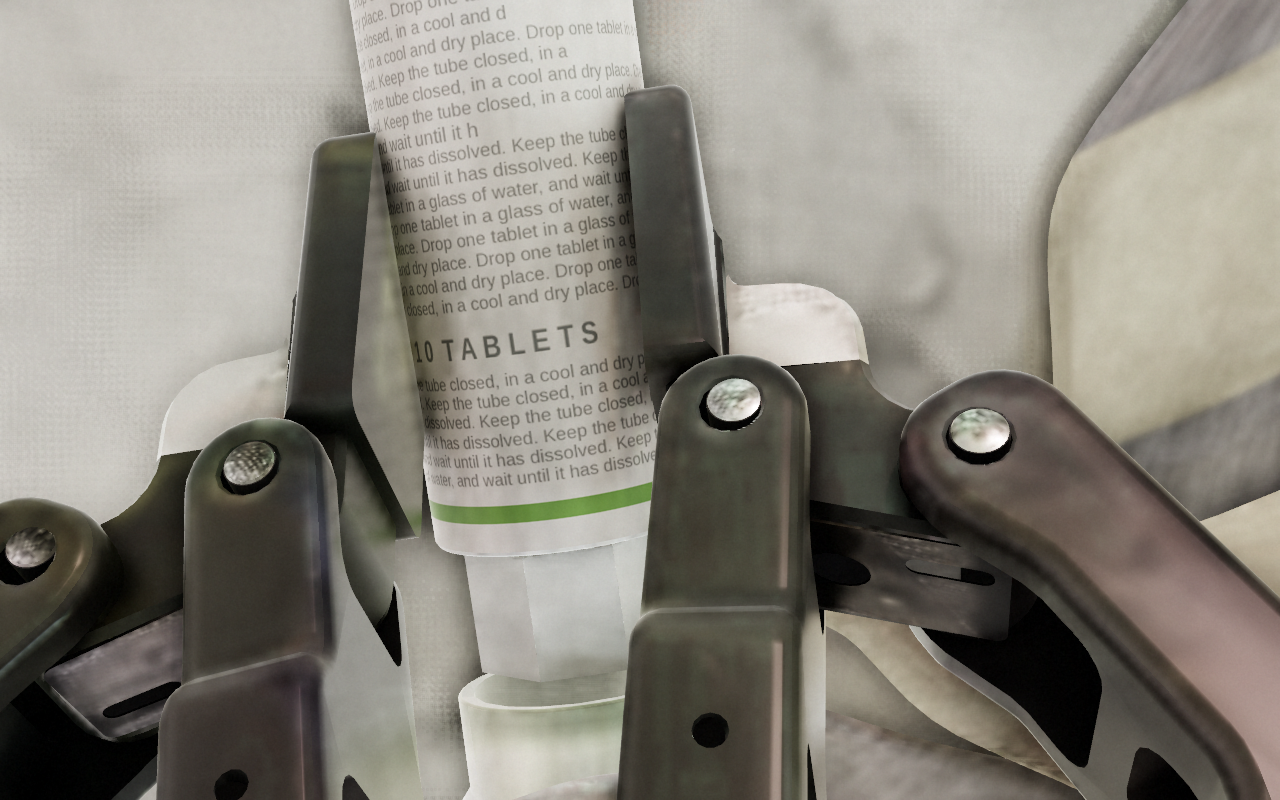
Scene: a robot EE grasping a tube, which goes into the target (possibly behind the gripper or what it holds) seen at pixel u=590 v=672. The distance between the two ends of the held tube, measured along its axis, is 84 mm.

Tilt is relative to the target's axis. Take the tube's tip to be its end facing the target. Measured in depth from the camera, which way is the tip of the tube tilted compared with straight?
Away from the camera

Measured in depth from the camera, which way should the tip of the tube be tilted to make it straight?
Toward the camera

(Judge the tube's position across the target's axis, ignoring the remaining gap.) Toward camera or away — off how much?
2.4 mm away from the camera.

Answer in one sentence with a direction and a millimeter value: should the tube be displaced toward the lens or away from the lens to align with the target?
It should be displaced 2.4 mm toward the lens.

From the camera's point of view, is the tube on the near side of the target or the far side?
The far side.
